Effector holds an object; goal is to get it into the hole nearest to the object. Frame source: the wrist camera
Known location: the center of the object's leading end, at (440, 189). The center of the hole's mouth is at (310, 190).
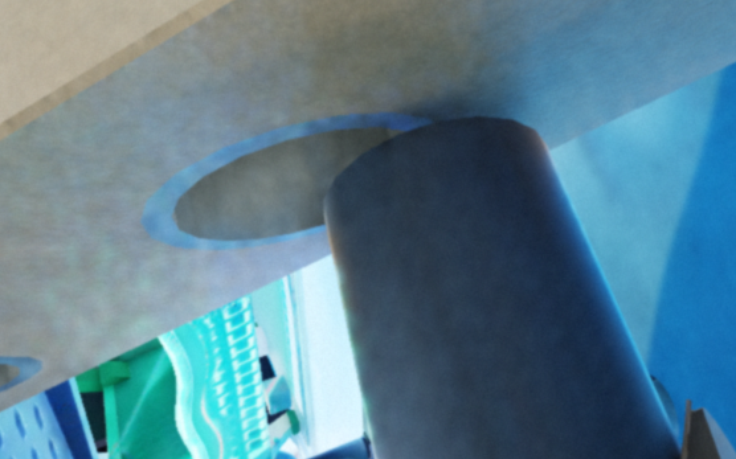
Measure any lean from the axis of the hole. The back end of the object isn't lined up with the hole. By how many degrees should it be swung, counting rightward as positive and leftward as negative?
+3°
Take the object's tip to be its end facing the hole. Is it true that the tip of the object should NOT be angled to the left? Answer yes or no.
no
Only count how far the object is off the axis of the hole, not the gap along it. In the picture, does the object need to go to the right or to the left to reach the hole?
It needs to go to the left.
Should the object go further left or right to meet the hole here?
left
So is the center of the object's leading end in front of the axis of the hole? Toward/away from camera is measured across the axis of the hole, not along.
yes
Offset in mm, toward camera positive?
1.5 mm
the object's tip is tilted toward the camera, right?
no
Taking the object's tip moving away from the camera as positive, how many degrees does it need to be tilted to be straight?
-12°
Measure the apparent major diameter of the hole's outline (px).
264
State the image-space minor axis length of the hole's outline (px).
91
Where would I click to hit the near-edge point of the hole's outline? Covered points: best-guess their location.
(278, 142)
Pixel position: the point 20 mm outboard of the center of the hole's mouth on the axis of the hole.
(361, 355)
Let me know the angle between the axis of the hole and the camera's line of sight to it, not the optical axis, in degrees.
69
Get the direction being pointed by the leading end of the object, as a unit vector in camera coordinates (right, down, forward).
[-0.31, -0.82, 0.48]
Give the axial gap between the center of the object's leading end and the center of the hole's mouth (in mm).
5.5
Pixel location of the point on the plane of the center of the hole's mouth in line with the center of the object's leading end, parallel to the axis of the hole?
(424, 148)
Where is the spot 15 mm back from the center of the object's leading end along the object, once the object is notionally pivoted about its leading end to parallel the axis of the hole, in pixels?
(485, 311)
